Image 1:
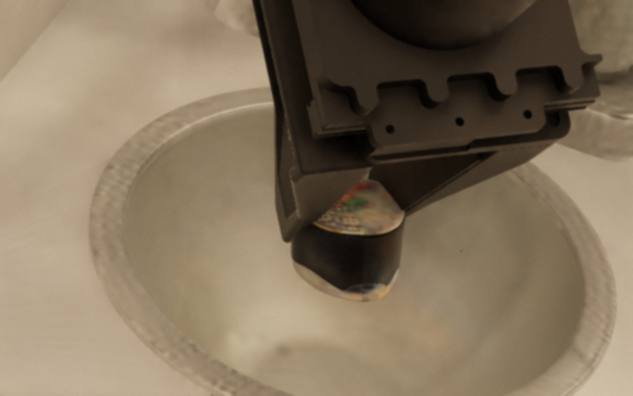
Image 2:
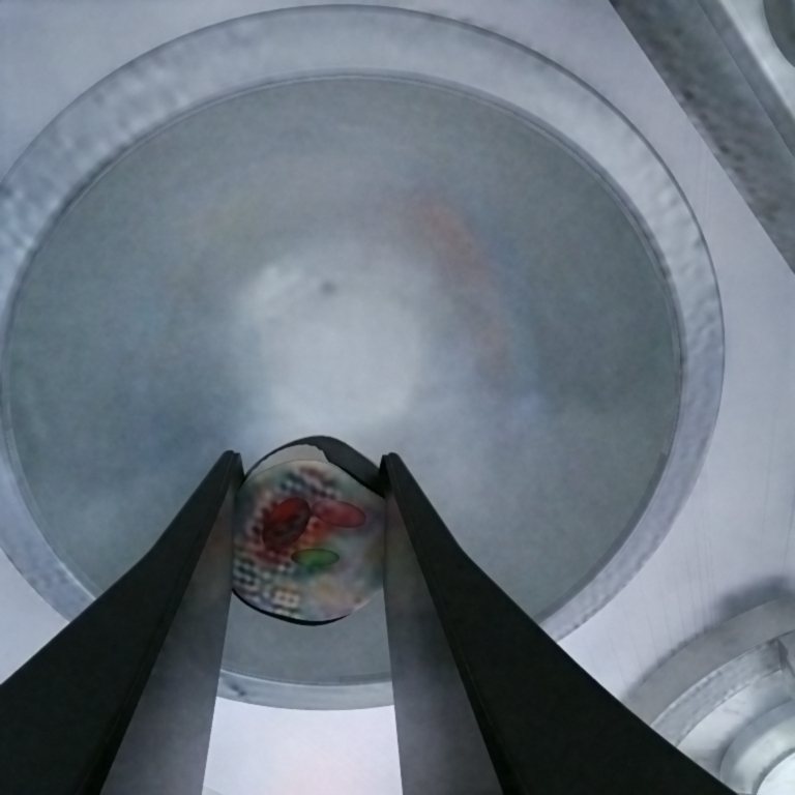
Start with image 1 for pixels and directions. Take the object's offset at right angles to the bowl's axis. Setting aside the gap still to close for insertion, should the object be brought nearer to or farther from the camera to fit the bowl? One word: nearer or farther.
farther
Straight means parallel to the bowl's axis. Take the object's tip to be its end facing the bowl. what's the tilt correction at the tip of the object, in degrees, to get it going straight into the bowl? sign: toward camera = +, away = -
-6°
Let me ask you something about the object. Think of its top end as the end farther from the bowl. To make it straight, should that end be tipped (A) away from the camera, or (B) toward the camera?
B
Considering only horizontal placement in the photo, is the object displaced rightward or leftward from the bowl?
It's displaced leftward.
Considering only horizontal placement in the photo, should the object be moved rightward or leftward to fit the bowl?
It should be moved rightward.
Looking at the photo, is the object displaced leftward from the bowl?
Yes
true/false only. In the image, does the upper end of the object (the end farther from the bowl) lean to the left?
true
